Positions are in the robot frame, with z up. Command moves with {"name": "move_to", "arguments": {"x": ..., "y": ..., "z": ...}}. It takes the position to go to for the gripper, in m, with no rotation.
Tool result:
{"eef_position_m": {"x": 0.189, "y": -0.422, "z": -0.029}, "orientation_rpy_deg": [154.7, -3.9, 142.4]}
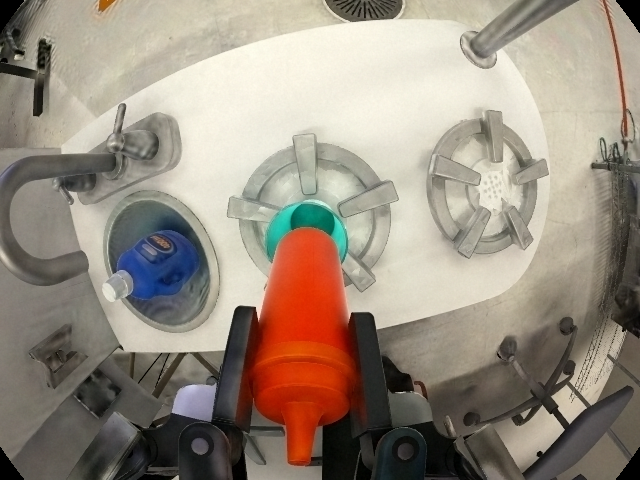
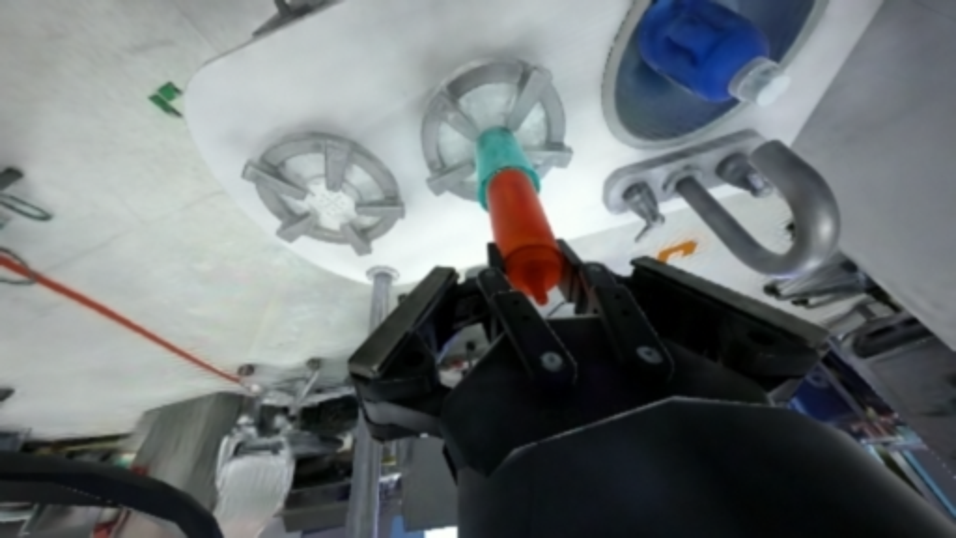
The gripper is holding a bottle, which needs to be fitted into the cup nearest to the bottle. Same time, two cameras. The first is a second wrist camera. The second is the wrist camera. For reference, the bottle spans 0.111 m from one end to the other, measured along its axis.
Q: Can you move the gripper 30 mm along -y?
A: {"name": "move_to", "arguments": {"x": 0.189, "y": -0.452, "z": -0.029}}
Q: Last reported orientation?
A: [154.7, -3.9, 142.4]
